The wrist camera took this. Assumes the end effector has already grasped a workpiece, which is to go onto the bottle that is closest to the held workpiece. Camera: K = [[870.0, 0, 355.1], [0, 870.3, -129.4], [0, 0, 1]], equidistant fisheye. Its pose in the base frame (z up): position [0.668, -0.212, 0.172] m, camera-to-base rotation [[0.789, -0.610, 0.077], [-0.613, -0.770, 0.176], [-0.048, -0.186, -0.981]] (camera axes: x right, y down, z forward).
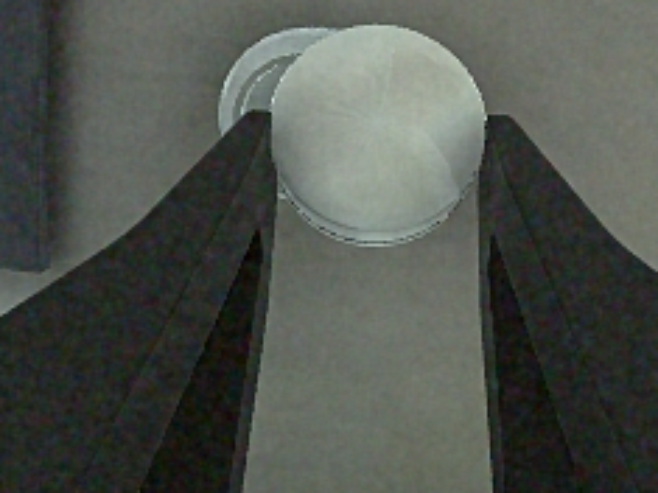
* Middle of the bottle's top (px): (300, 122)
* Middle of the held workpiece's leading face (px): (375, 146)
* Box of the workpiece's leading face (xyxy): [272, 51, 476, 246]
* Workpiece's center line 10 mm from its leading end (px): (377, 127)
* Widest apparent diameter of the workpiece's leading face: 204 px
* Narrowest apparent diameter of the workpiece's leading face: 194 px
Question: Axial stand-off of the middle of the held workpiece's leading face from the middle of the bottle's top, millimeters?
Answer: Hard to tell from nearly end-on: about 2 to 17 mm. A side view would help.
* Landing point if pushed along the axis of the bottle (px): (377, 133)
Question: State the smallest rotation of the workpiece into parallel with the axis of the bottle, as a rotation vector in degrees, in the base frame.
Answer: [14, -15, 0]
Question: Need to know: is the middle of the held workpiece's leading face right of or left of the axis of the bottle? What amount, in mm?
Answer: 11.7 mm right
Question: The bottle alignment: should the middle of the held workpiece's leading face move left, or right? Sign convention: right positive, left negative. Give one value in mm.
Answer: -11.7
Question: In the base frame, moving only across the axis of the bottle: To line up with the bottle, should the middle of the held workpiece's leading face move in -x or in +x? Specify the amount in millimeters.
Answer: 8.2 mm -x
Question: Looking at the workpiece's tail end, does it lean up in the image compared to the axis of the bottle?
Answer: Yes
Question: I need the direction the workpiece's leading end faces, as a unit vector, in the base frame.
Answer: [-0.26, -0.25, -0.93]
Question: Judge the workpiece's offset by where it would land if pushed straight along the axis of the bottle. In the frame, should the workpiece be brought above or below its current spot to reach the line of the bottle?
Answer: Above
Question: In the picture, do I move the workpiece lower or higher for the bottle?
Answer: Move it higher in the picture.
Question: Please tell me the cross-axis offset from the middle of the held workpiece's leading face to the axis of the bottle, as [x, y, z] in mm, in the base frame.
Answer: [-8.2, 8.5, 0.0]
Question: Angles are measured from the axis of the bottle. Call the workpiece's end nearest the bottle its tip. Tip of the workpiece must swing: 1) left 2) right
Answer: 2
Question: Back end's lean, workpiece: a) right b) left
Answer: a
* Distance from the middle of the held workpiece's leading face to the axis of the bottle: 11.8 mm
